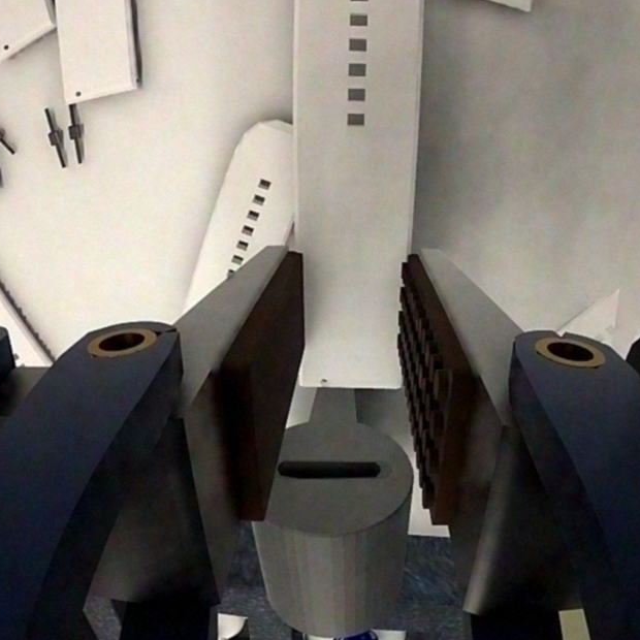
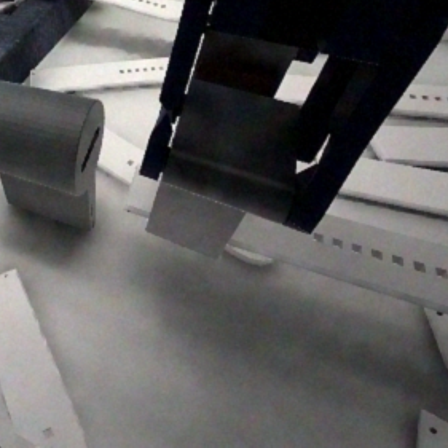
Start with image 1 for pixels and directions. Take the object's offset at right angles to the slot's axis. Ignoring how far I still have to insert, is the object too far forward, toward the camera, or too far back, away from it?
It's too far back.
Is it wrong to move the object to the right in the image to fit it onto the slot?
Yes
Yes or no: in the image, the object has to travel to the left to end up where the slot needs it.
Yes
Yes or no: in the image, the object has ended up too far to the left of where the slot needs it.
No
